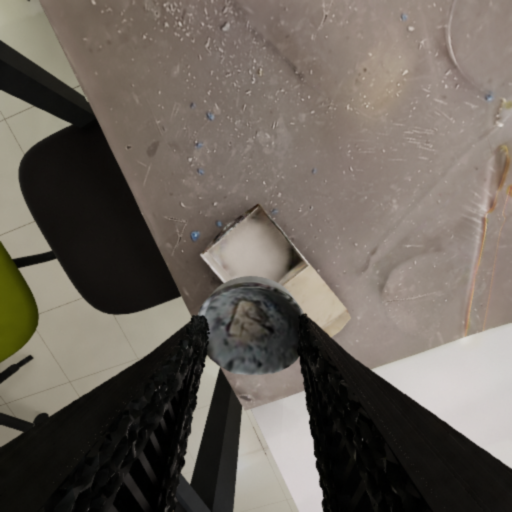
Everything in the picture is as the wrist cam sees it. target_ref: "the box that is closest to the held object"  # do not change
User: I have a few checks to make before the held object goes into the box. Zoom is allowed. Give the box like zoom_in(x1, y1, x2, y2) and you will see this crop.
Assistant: zoom_in(110, 140, 400, 430)
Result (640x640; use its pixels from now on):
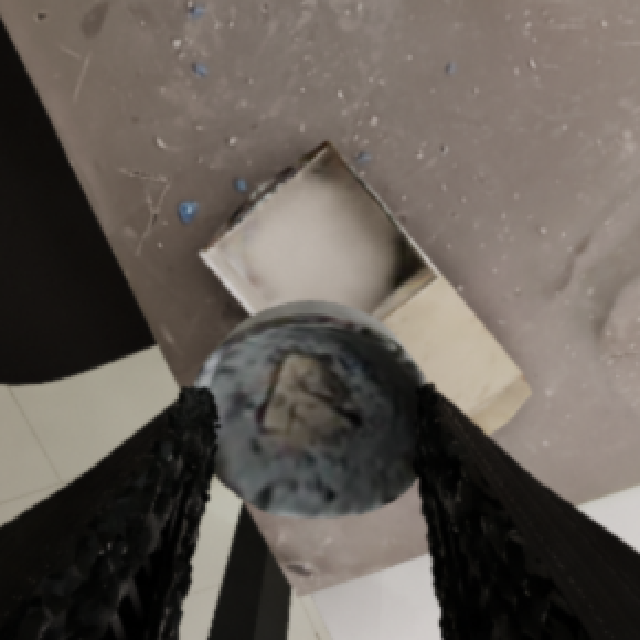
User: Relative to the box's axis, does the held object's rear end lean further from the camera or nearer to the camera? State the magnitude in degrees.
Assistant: Further, 4.4°
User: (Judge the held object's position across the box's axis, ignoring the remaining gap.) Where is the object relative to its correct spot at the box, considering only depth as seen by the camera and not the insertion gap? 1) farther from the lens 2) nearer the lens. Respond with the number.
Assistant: 1
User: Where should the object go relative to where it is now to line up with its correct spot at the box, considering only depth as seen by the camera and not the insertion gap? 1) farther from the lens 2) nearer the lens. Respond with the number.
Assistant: 2
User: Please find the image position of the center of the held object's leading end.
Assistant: (313, 392)
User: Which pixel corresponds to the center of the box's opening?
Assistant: (320, 266)
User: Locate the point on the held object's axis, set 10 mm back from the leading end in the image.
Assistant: (311, 419)
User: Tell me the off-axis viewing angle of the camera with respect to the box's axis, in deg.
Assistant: 12.7°
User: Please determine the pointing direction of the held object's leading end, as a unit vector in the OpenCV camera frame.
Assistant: [0.01, -0.27, 0.96]
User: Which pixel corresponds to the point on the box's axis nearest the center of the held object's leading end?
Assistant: (317, 299)
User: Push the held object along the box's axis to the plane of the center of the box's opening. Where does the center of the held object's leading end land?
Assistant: (316, 339)
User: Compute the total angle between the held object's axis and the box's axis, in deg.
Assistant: 4.5°
